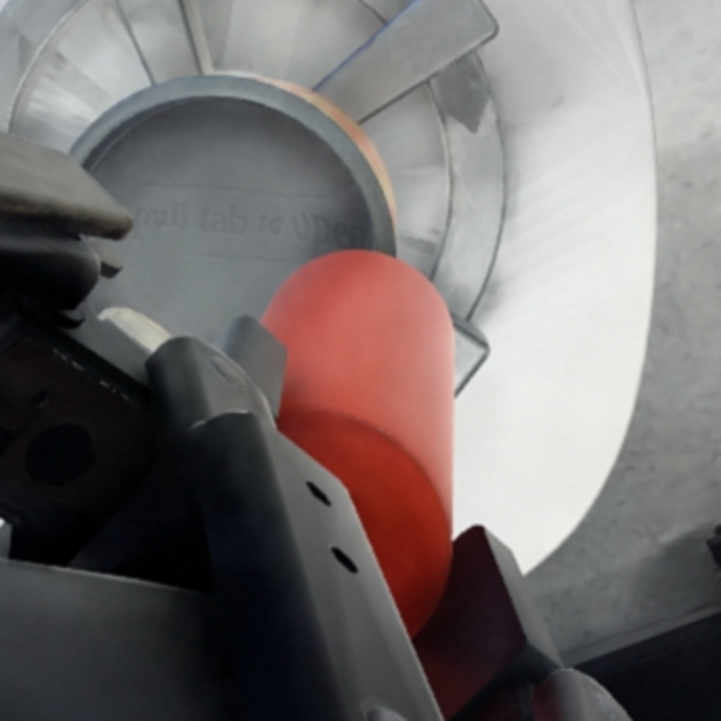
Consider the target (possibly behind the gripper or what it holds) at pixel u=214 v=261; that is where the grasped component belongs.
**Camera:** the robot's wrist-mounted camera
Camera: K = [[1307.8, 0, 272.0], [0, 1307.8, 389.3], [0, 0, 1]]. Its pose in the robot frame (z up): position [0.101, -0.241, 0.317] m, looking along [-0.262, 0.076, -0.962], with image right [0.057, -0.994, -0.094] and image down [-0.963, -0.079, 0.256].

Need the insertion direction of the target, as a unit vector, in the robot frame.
[0.00, 0.00, -1.00]
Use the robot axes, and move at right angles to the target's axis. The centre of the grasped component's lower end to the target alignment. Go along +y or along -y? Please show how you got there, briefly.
Move right ≈ -26.5 mm, along [0.06, -1.00, 0.00]
Move down in the image ≈ -13.0 mm, along [-1.00, -0.06, 0.00]
y: -26.5 × -1.0 + -13.0 × -0.06 = 27.3 mm
Final answer: +y
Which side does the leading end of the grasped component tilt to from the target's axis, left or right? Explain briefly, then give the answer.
Leading end at (358, 341)
50 mm back along its center line: (331, 442)
If it were straight, that would be at (347, 419)
The difference has a component of 15.9 px left
At about 7.04 px/mm, that's 15.9 / 7.04 = 2.3 mm
Its rear end leans asin(2.3 / 50) = 3° that way, so its leading end points right
Final answer: Right
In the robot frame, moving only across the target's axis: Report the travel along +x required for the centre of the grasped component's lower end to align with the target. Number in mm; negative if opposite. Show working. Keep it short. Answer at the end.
Move right ≈ -26.5 mm, along [0.06, -1.00, 0.00]
Move down in the image ≈ -13.0 mm, along [-1.00, -0.06, 0.00]
x: -26.5 × 0.06 + -13.0 × -1.0 = 11.4 mm
Final answer: 11.4
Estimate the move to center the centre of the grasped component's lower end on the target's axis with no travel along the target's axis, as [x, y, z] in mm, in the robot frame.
[11.5, 27.2, 0.0]
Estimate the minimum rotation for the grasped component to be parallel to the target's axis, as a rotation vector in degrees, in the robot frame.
[2, 4, 0]
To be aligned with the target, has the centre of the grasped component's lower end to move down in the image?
No
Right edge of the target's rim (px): (376, 264)
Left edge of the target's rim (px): (56, 259)
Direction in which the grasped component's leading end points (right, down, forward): [0.14, -0.32, 0.94]
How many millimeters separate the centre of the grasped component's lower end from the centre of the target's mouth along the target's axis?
Unclear from nearly end-on: about 0 to 19 mm. A look from the side would settle it.
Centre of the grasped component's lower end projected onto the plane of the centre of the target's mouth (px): (359, 334)
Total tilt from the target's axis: 5°
